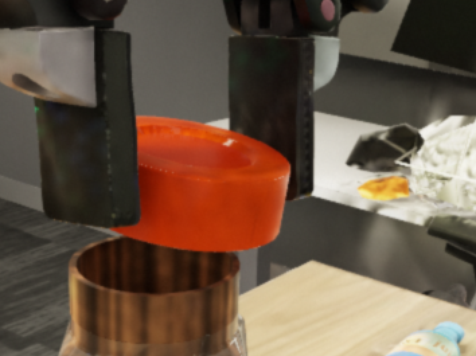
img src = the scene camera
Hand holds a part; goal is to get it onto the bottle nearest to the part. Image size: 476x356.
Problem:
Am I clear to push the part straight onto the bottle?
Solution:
Not yet. Swing the part's top 9 deg left, pivoting on its bottom. Move the part 5 mm left. Then slide it straight on.
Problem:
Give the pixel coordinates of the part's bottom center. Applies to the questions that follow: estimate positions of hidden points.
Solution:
[179, 211]
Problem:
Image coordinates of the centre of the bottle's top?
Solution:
[155, 262]
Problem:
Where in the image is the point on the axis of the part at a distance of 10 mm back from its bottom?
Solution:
[186, 168]
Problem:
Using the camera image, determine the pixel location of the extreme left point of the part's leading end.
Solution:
[74, 195]
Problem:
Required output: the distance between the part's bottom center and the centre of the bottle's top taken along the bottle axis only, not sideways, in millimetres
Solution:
12 mm
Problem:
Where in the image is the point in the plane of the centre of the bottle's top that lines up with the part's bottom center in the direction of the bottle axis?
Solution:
[178, 263]
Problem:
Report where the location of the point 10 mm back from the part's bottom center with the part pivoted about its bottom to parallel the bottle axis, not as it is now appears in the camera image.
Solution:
[179, 167]
